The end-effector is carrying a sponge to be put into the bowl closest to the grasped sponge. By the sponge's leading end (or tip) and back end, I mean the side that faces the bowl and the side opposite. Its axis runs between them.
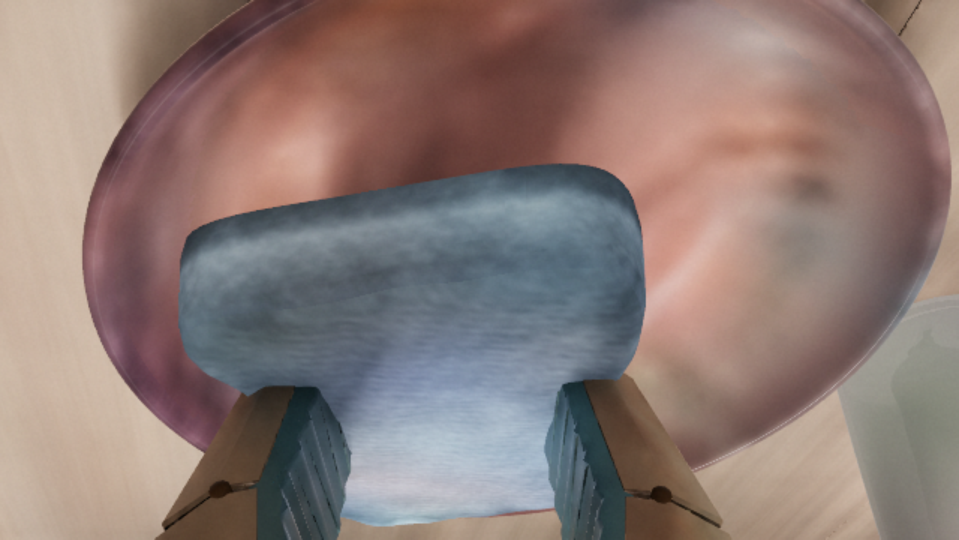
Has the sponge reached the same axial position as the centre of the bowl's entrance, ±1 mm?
No
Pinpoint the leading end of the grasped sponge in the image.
(442,358)
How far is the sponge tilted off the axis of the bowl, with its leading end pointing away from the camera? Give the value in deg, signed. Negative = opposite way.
-11
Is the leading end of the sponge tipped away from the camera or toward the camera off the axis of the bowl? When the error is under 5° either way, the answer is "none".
Toward
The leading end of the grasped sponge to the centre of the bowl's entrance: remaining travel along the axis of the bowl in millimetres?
19 mm
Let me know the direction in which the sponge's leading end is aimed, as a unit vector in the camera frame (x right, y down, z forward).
[-0.06, -0.85, 0.53]
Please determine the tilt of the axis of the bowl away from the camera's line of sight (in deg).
52°
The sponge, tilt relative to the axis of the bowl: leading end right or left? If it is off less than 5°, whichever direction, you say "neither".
neither
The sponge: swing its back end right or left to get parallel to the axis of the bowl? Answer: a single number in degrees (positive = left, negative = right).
-2
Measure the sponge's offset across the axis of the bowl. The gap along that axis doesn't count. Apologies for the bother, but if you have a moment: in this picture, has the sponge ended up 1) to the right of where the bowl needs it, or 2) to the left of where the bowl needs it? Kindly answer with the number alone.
2
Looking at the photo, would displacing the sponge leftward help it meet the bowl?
No
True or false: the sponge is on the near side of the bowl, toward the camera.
True
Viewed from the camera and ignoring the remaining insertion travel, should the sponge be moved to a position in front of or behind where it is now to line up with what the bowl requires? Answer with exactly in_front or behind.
behind
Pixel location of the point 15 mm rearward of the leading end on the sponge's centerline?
(444,422)
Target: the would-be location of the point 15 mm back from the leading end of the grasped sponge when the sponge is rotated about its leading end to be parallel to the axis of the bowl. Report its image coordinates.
(446,416)
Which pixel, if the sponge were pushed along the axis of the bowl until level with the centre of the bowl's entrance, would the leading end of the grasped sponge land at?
(437,293)
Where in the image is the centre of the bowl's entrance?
(523,332)
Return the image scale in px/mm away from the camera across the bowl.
2.4
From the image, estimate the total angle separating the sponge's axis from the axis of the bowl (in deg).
11°
